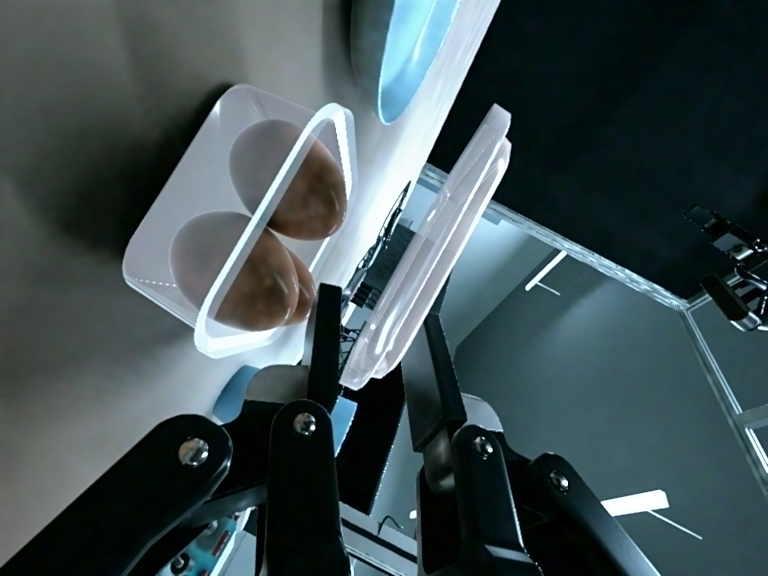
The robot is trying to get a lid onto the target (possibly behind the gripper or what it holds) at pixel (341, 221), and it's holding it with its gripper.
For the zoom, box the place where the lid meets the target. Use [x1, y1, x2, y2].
[210, 0, 670, 460]
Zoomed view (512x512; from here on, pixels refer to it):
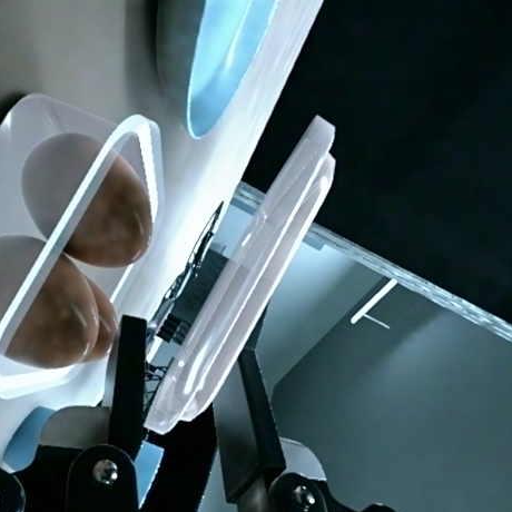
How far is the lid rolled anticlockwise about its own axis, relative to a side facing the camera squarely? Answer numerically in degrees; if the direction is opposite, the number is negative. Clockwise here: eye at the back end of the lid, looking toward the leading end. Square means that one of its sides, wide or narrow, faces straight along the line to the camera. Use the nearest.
-8
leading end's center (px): x=217, y=284
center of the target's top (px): x=146, y=246
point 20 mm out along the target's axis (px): x=194, y=271
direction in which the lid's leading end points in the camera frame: [-0.87, -0.48, -0.02]
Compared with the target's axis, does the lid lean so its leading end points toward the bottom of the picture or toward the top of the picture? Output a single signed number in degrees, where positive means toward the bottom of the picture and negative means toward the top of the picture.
-1
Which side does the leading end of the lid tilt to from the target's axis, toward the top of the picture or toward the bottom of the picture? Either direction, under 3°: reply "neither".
neither
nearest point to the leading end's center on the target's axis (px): x=218, y=284
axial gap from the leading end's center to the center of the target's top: 30 mm
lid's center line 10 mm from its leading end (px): x=240, y=297
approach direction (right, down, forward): [-0.89, -0.46, 0.00]
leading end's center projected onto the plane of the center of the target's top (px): x=147, y=247
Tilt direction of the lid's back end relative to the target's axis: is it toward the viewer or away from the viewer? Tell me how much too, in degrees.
away, 1°
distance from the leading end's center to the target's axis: 2 mm
